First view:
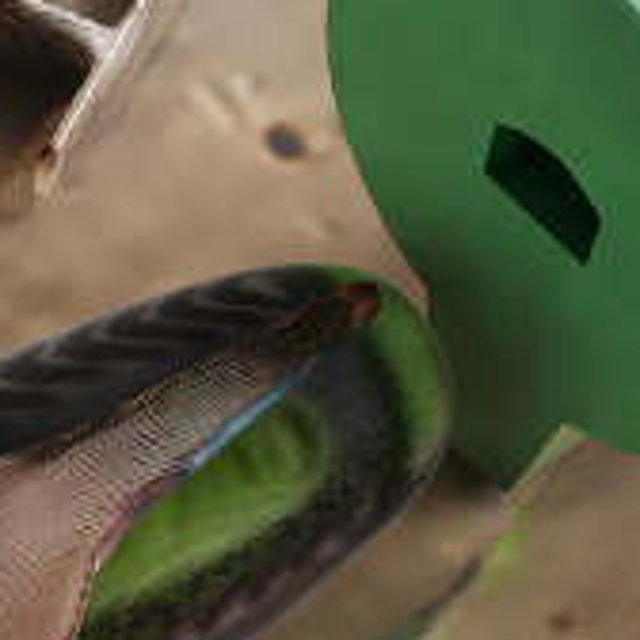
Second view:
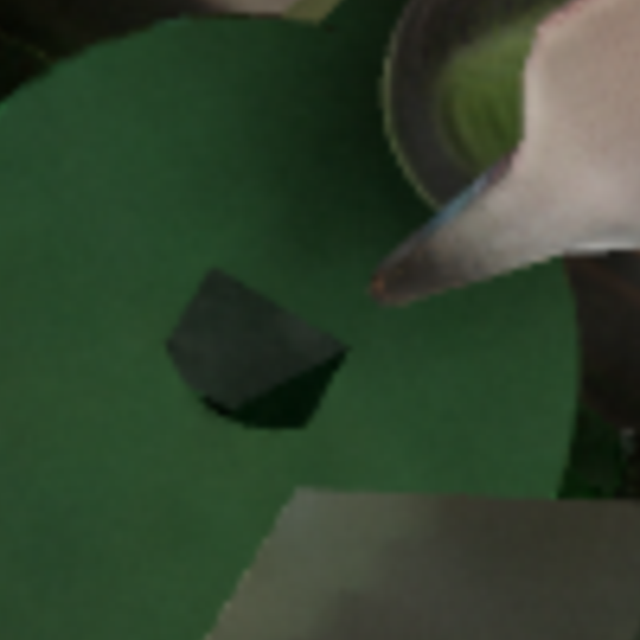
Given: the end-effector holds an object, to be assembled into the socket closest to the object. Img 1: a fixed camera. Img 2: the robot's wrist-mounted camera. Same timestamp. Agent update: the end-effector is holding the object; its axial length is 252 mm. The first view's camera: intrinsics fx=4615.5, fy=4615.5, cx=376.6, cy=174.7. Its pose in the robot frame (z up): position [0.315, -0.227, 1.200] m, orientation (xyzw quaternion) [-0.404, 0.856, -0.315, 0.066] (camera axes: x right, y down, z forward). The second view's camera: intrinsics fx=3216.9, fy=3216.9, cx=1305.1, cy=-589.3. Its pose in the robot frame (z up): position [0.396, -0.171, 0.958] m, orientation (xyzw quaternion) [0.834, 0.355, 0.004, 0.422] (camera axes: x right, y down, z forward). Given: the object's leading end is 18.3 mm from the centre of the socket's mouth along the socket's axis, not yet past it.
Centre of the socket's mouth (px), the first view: (543, 187)
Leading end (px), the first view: (373, 292)
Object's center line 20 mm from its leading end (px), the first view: (206, 405)
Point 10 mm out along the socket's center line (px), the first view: (465, 241)
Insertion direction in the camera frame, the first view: [0.72, -0.49, 0.49]
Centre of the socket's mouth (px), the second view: (250, 360)
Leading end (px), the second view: (384, 289)
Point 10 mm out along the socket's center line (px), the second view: (294, 336)
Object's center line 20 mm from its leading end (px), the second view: (491, 230)
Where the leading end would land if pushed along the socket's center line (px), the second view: (301, 334)
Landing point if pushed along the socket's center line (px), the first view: (516, 193)

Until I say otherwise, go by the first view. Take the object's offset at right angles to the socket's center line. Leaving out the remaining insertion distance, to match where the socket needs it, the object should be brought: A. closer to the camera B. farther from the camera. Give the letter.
A

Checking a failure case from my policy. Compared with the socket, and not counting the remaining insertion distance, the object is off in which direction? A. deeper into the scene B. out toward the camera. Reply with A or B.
A

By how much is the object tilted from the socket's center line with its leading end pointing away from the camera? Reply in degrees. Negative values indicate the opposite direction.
-2

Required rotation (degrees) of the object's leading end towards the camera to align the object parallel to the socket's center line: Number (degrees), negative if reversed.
-2

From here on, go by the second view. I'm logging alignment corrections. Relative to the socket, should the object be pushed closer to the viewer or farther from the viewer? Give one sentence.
It should be pushed closer to the viewer.

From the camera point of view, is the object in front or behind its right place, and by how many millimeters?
Behind, 4.7 mm
